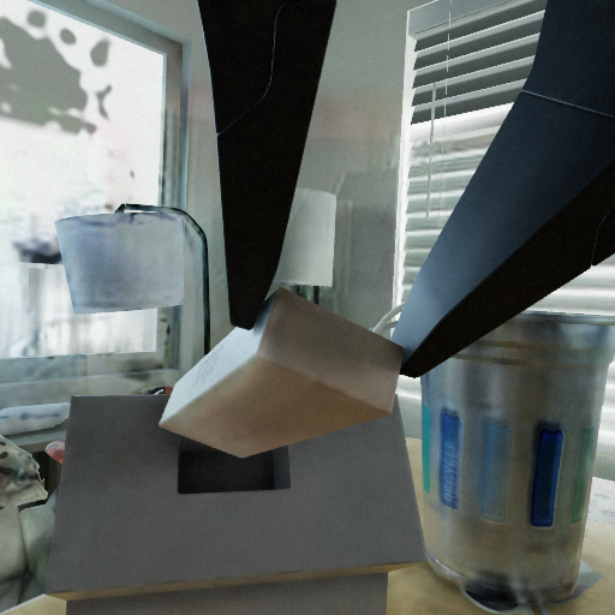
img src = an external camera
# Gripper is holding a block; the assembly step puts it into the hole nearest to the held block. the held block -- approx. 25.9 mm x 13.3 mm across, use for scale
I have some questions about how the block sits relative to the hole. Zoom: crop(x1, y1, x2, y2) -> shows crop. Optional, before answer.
crop(10, 170, 390, 550)
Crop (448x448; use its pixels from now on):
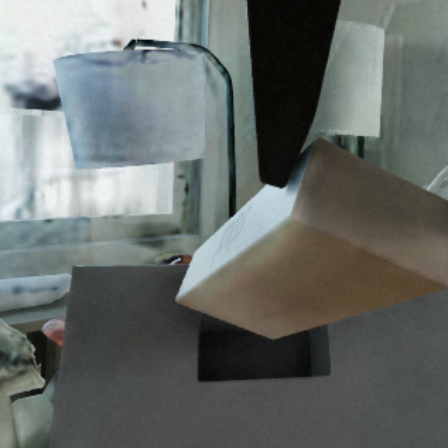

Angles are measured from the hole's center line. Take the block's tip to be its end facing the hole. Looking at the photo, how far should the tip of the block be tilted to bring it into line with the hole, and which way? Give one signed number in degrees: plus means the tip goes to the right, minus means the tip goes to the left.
15°

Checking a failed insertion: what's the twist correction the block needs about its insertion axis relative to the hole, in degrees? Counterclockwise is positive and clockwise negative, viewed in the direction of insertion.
19°

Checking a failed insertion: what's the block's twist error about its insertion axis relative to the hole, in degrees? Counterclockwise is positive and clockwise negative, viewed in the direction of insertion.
-19°

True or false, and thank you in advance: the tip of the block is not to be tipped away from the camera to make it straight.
True

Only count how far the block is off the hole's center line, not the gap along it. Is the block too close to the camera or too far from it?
Too far

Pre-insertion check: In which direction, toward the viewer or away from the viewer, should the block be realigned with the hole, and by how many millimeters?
Toward the viewer, 7 mm

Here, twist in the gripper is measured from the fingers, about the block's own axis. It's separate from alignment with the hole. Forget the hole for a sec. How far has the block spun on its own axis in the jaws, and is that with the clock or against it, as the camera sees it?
5 degrees with the clock

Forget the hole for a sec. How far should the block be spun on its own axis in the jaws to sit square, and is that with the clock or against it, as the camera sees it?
5 degrees against the clock
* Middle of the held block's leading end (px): [234, 295]
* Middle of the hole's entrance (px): [265, 338]
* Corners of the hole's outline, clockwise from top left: [199, 301], [325, 299], [331, 375], [197, 382]
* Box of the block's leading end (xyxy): [173, 250, 290, 340]
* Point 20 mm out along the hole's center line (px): [274, 313]
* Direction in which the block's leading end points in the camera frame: [-0.44, 0.33, 0.84]
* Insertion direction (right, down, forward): [-0.22, 0.50, 0.84]
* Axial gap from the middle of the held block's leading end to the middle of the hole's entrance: 4 mm
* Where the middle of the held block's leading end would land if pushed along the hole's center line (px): [233, 301]
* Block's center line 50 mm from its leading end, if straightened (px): [251, 202]
